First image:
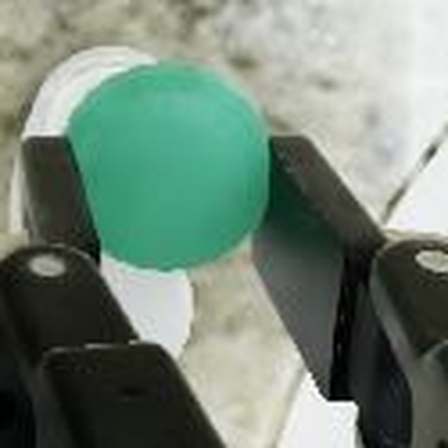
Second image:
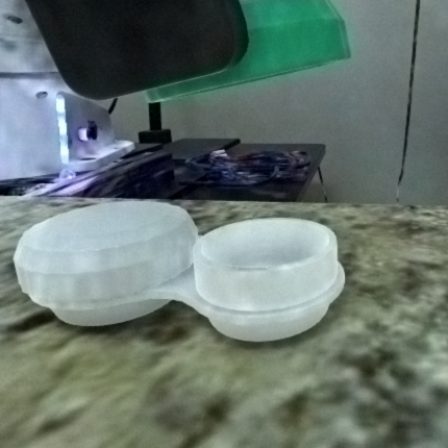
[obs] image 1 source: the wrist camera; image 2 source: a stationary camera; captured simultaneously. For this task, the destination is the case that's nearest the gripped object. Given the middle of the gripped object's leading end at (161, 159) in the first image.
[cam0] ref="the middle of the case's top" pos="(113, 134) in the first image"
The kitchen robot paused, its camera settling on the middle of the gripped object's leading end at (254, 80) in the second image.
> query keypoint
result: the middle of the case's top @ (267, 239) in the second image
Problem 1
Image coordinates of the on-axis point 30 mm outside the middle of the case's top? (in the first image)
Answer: (119, 168)
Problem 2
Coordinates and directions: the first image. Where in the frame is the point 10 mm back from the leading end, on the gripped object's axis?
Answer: (170, 187)
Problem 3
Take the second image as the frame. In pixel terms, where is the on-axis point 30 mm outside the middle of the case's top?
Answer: (258, 78)
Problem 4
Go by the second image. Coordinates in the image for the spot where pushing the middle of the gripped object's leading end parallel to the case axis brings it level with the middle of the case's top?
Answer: (264, 253)
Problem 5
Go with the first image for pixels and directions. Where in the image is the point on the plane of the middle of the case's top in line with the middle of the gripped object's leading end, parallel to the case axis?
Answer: (149, 126)
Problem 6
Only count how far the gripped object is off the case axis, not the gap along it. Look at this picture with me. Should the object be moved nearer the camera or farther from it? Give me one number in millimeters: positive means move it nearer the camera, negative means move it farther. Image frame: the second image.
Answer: -6.5 mm
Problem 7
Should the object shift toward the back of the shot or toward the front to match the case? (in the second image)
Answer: Toward the back
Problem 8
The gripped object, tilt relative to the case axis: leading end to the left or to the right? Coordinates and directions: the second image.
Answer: Right
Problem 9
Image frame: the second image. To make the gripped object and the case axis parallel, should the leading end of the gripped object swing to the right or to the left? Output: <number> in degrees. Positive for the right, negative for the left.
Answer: -13
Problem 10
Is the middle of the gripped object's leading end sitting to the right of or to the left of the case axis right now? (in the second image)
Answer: Left
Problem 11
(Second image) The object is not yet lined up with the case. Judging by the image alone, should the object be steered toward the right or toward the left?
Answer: Toward the right
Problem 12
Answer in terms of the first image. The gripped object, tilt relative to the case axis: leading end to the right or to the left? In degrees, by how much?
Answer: 3° left
